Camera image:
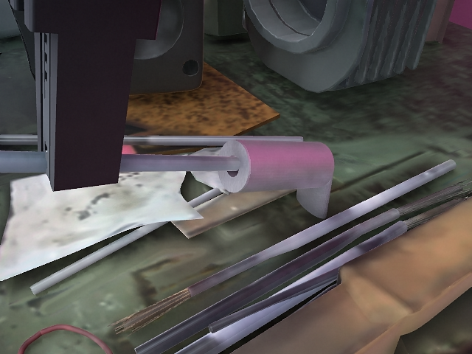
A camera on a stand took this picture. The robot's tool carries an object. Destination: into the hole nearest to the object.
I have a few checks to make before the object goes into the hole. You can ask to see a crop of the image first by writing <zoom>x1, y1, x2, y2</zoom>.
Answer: <zoom>160, 100, 270, 210</zoom>
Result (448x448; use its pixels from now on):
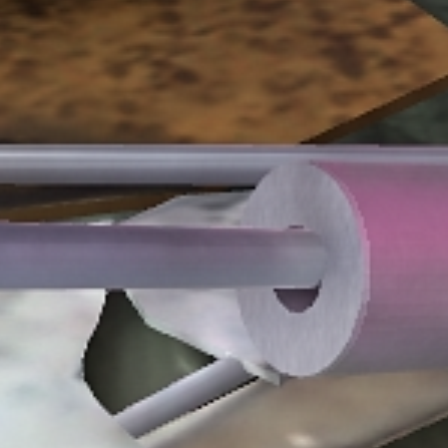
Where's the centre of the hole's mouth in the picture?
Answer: (295, 269)
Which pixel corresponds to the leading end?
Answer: (308, 258)
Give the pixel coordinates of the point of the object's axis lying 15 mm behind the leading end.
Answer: (152, 258)
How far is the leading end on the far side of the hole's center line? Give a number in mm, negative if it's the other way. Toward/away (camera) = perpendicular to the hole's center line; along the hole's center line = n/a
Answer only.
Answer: -2.8
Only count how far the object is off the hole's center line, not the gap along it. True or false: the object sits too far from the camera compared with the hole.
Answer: False
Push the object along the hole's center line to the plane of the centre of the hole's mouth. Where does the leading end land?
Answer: (316, 258)
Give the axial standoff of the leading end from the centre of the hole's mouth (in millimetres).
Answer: 0.8 mm
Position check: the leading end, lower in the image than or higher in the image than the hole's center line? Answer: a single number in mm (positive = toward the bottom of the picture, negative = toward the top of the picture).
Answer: -0.9
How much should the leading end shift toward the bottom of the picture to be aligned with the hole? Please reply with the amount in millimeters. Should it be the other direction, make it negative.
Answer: +0.9
